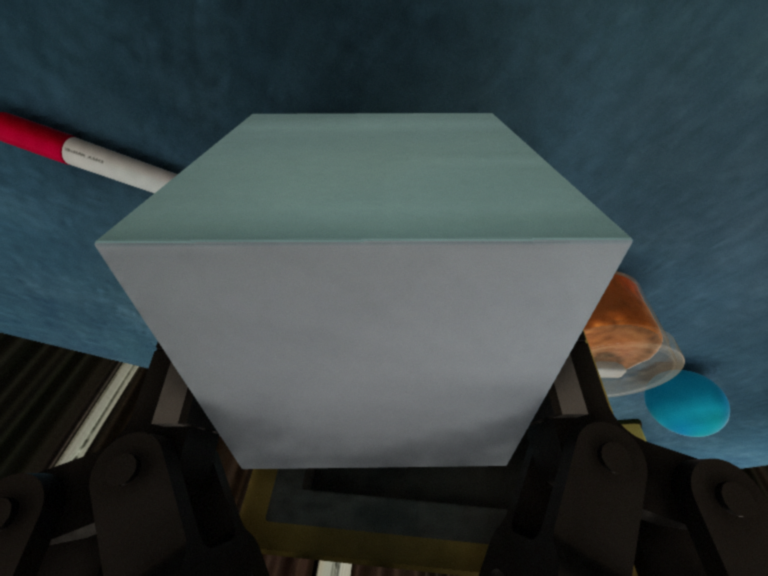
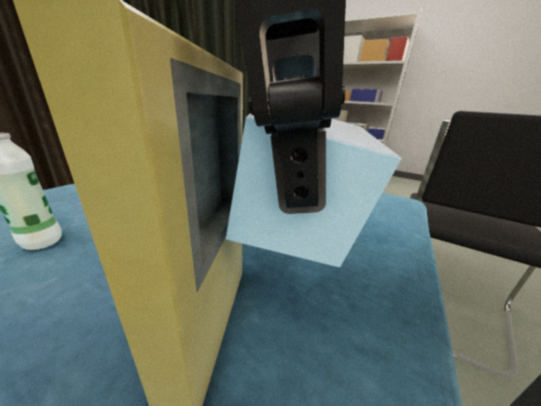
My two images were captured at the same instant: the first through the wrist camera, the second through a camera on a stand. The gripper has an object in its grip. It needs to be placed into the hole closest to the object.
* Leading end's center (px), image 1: (375, 361)
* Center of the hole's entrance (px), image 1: (428, 380)
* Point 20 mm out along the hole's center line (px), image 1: (435, 353)
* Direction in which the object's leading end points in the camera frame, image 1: [0.00, 0.77, 0.64]
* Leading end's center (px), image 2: (247, 163)
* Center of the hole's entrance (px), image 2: (222, 169)
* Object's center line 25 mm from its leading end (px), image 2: (284, 173)
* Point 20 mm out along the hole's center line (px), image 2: (258, 172)
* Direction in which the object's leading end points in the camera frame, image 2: [-0.97, -0.25, -0.03]
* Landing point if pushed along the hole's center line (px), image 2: (231, 162)
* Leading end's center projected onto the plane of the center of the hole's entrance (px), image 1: (376, 374)
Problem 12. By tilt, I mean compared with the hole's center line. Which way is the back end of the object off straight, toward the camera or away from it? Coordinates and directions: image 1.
Away from the camera, by 10°.
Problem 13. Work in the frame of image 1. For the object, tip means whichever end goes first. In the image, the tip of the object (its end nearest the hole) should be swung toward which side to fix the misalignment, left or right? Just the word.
left
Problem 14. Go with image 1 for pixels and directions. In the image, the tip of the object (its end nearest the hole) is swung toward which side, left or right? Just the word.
right
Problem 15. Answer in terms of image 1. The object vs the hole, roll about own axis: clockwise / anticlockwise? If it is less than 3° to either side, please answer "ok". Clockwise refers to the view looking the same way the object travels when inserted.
Anticlockwise
